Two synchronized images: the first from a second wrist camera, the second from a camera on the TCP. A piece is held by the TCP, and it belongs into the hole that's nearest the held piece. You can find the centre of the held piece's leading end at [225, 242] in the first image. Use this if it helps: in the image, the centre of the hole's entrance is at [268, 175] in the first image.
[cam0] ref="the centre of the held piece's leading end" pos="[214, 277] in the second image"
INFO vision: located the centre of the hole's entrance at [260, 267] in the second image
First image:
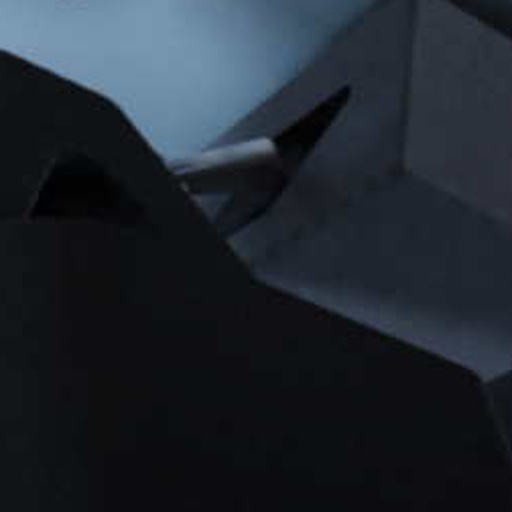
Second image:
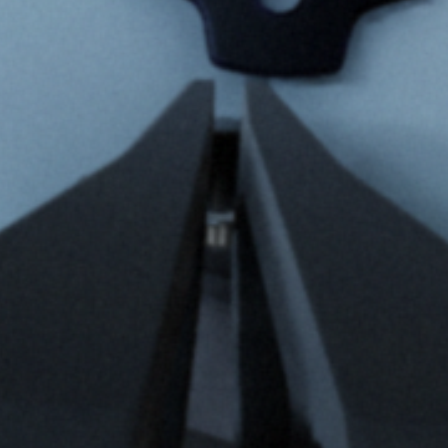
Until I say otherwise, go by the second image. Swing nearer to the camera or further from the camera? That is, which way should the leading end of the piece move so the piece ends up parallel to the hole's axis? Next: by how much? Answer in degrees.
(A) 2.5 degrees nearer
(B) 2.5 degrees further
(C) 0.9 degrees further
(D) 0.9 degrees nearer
B
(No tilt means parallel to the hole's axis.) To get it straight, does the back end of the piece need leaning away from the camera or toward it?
Toward the camera
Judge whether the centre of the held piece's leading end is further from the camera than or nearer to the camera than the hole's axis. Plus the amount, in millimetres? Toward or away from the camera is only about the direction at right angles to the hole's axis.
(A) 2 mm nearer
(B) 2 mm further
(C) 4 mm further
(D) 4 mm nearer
D
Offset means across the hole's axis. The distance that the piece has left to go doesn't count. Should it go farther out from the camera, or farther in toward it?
Farther out from the camera, 4 mm.
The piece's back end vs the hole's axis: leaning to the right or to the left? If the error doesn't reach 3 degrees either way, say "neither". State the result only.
neither
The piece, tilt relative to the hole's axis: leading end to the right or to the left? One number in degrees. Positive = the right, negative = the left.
-0.5
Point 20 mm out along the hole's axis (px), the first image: [87, 80]
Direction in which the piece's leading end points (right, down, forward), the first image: [0.83, 0.49, 0.26]
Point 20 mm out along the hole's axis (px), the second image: [271, 147]
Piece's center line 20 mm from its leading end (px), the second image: [223, 151]
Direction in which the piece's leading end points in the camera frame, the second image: [-0.04, 0.82, 0.57]
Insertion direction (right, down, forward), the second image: [-0.03, 0.79, 0.61]
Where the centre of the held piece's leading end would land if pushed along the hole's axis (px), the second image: [214, 281]
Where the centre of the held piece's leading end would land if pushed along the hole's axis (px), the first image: [231, 245]
